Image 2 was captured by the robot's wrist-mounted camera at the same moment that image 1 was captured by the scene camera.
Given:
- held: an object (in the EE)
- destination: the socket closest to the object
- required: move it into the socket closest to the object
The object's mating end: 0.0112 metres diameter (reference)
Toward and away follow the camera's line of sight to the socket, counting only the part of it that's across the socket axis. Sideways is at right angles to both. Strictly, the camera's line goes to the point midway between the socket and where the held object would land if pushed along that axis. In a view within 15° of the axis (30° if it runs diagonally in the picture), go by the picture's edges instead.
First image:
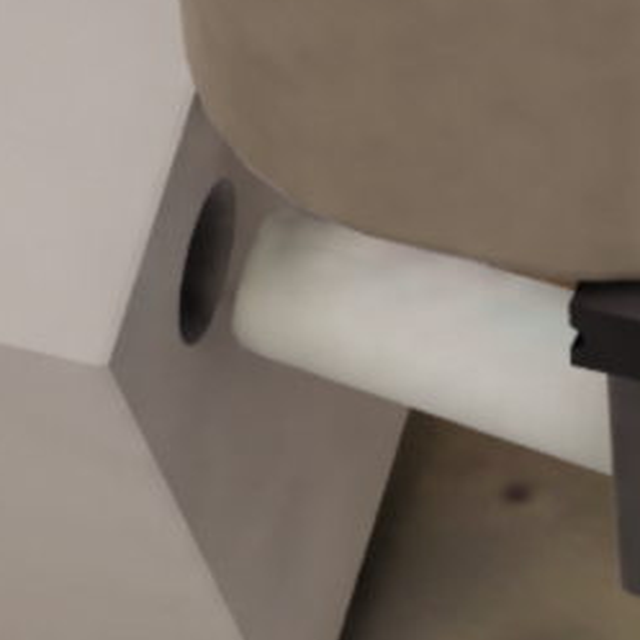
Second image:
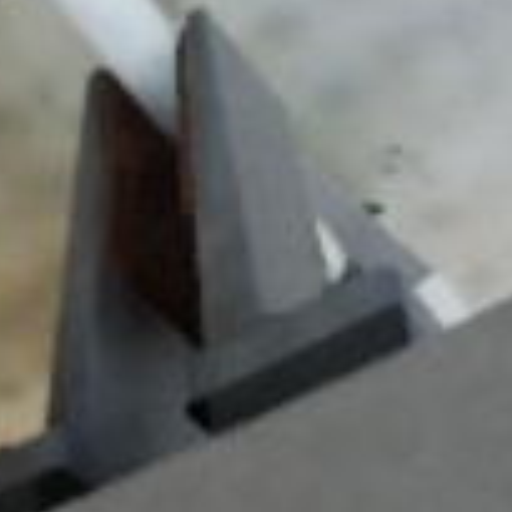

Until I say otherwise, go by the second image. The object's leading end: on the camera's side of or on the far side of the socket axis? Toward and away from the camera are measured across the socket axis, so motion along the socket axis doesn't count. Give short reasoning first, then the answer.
The second image: leading end at (325, 274), socket at (337, 285)
The first image: leading end at (249, 274), socket at (207, 261)
Let g be the gap along the axis, d the offset away from the second image's camera, and s the offset to the right in the second image
s ≈ -0.3 mm
In the second image it looks 3.0 mm out along the axis: 0.77 g + 0.64 d = 3.0
In the first image it looks 3.0 mm out along the axis: 0.97 g + 0.24 d - 0.09 s = 3.0
Solving: g = 2.7 mm, d = 1.4 mm
Final answer: far side
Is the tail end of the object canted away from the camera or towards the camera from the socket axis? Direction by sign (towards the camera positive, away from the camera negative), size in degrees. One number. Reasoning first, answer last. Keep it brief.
Leading end at (325, 274)
50 mm back along its center line: (167, 83)
If it were straight, that would be at (166, 100)
The difference has a component of 14.4 px away from the camera
At about 2.73 px/mm, that's 14.4 / 2.73 = 5.3 mm
Its tail end leans asin(5.3 / 50) = 6° that way, so its leading end points towards the camera
Final answer: -6
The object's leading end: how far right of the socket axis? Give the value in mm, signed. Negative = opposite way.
-0.3
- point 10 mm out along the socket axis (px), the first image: (345, 292)
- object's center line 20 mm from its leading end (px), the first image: (525, 359)
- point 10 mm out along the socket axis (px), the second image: (309, 254)
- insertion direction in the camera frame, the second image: [0.56, 0.61, 0.56]
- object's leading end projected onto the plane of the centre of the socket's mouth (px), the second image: (333, 282)
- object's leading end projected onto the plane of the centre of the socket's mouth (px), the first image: (212, 265)
